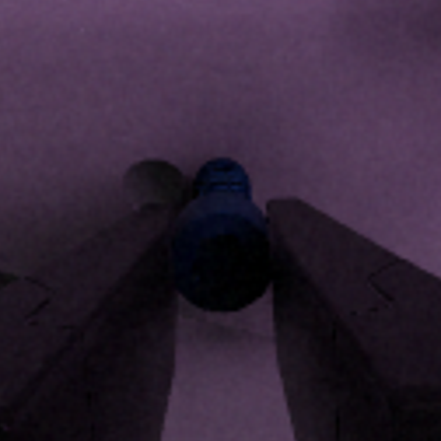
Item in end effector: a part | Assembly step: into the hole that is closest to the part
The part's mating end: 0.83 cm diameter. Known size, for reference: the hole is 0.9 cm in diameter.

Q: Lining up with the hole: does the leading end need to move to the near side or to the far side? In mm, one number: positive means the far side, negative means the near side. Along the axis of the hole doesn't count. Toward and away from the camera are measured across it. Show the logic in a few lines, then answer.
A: Leading end at x=221, y=186, hole at x=152, y=185
Gap along the axis ≈ 3.2 mm
Pushed straight in, it lands at x=221, y=171
Its miss has a component of 12.1 px to the near side
Scale that way ≈ 5.52 px/mm
Offset = 12.1 / 5.52 = 2.2 mm
=> 2.2

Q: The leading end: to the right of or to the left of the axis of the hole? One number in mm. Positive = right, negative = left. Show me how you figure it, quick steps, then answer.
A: Leading end at x=221, y=186, hole at x=152, y=185
Gap along the axis ≈ 3.2 mm
Pushed straight in, it lands at x=221, y=171
Its miss has a component of 68.4 px right
Scale that way ≈ 6.9 px/mm
Offset = 68.4 / 6.9 = 9.9 mm
=> 9.9

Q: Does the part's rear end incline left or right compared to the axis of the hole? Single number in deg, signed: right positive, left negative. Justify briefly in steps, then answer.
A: Leading end at x=221, y=186
20 mm back along its center line: x=223, y=239
If it were straight, that would be at x=226, y=285
The difference has a component of 3.0 px left
At about 7.81 px/mm, that's 3.0 / 7.81 = 0.4 mm
Its rear end leans asin(0.4 / 20) = 1° that way, so its leading end points right
=> -1

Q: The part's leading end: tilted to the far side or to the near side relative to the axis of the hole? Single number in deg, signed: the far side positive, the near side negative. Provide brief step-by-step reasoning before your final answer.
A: Leading end at x=221, y=186
20 mm back along its center line: x=223, y=239
If it were straight, that would be at x=226, y=285
The difference has a component of 40.1 px to the near side
At about 6.03 px/mm, that's 40.1 / 6.03 = 6.7 mm
Its rear end leans asin(6.7 / 20) = 20° that way, so its leading end points to the far side
=> 20

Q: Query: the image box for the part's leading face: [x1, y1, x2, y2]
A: [192, 158, 250, 214]

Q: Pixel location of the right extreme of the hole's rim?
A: x=184, y=184

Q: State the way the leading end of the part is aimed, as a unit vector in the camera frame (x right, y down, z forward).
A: [-0.01, -0.12, 0.99]

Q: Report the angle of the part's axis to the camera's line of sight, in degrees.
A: 19

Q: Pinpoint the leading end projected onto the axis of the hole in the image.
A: x=152, y=199
